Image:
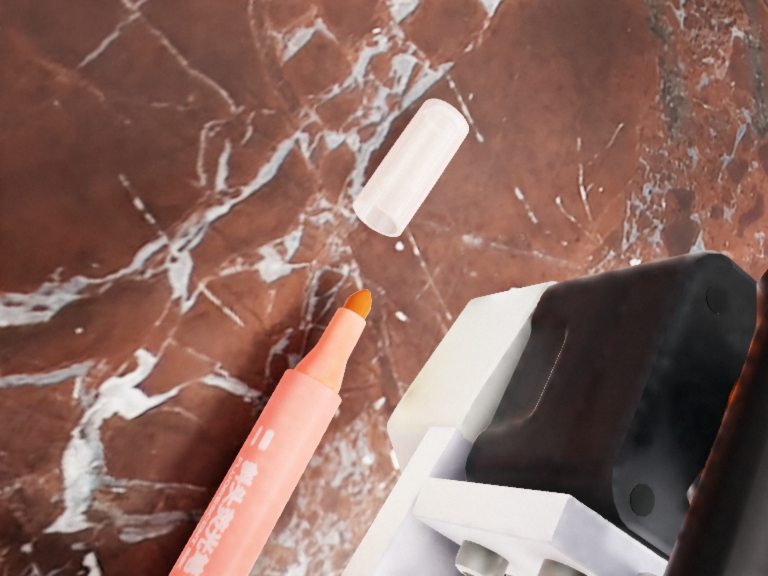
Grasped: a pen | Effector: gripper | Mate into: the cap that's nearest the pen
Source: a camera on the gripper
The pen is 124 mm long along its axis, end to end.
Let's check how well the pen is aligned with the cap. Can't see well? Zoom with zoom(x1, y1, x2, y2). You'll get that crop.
zoom(270, 130, 520, 380)
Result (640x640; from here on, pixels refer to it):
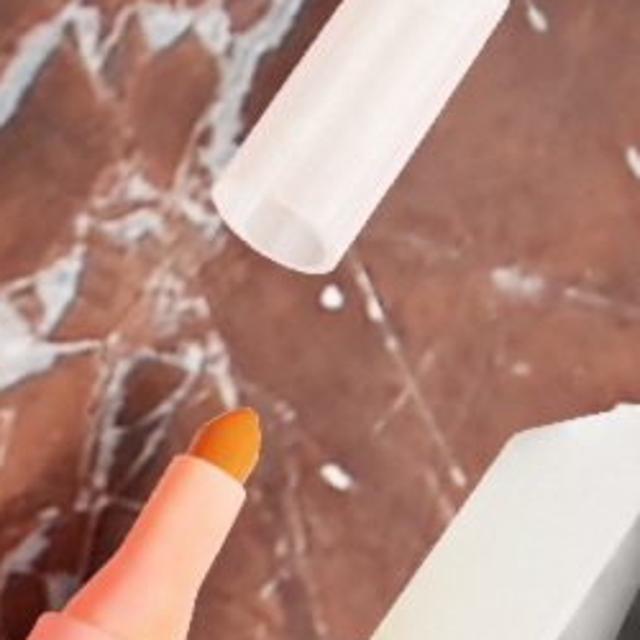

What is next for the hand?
Swing the pen's tail end 4.2° left, pivoting on its leading end. Shift the pen 7.7 mm left and 2.5 mm away from the camera. Then slide it straight in.
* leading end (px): (245, 414)
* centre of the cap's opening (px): (273, 227)
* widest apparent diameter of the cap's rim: 114 px
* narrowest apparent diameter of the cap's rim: 46 px
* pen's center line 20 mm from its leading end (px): (145, 594)
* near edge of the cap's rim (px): (285, 207)
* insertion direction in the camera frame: [0.51, -0.79, 0.35]
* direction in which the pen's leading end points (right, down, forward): [0.45, -0.83, 0.33]
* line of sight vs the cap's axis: 66.1°
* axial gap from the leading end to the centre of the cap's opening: 18.8 mm
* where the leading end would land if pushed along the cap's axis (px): (344, 263)
